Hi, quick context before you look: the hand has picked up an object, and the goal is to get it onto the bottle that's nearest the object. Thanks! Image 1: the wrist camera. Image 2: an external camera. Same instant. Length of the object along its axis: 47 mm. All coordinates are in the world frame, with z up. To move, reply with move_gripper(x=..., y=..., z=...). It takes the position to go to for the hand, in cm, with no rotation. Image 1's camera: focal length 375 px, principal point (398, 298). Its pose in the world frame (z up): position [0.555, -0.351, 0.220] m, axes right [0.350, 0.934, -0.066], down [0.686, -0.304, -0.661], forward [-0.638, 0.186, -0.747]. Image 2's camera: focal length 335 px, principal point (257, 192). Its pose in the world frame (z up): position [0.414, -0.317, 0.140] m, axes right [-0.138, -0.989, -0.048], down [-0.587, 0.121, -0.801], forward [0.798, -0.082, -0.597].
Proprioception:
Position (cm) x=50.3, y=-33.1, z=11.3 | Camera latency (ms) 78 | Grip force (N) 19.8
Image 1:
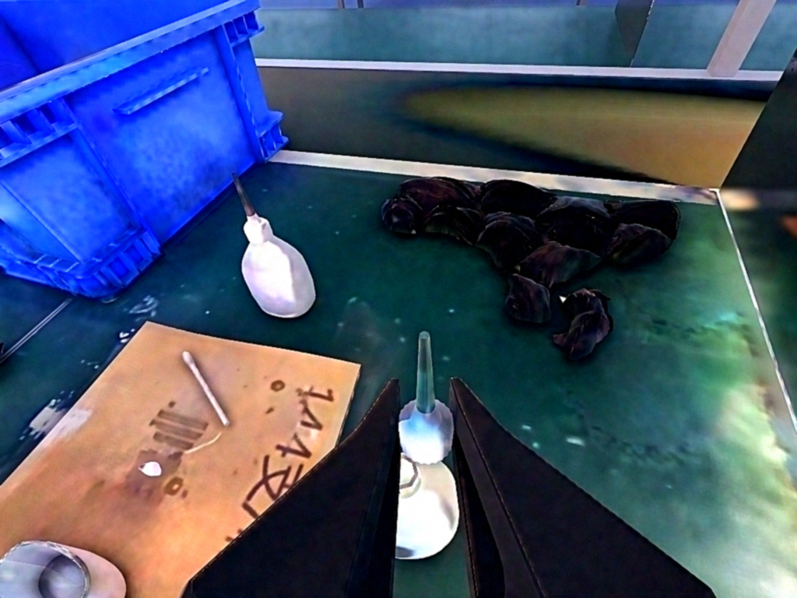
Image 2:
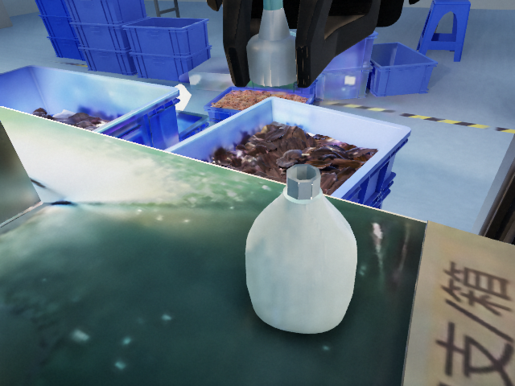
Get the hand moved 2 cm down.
move_gripper(x=50.3, y=-33.1, z=9.3)

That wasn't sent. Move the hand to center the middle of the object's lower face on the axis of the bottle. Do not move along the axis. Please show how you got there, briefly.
Now at x=50.3, y=-33.1, z=11.3
Move by x=-0.4, y=-0.9, z=0.0
x: 50.3 - 0.4 = 49.9
y: -33.1 - 0.9 = -34.0
z: 11.3 + 0.0 = 11.3
Answer: move_gripper(x=49.9, y=-34.0, z=11.3)
